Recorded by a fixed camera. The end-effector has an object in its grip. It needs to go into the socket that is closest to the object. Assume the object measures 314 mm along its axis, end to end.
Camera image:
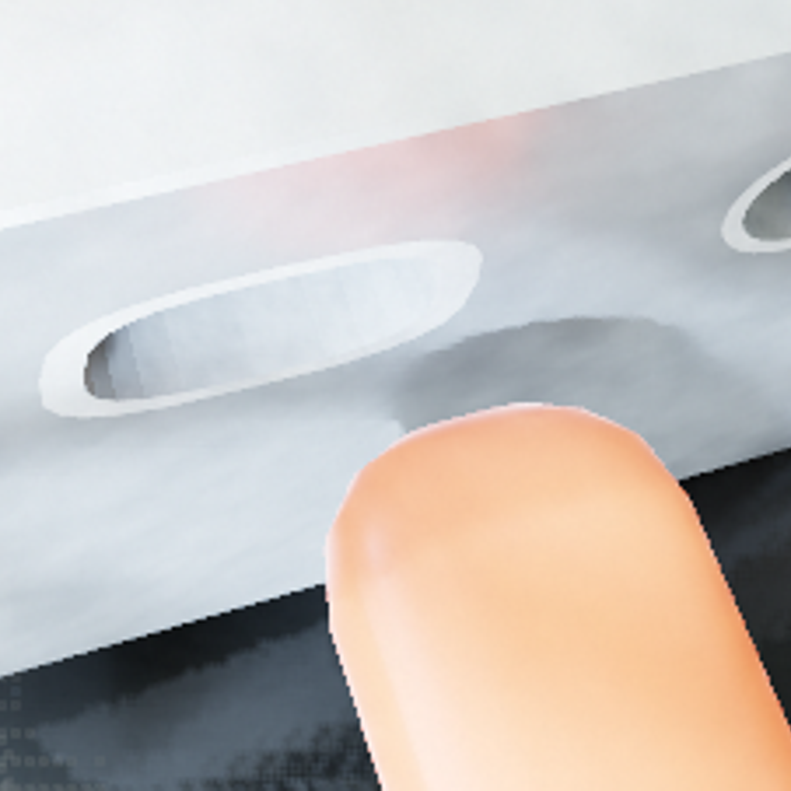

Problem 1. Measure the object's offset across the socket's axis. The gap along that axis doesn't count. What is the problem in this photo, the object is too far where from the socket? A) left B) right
B
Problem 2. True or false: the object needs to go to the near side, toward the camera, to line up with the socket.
True
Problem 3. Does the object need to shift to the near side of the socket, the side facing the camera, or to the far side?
near
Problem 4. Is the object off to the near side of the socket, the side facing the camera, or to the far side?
far
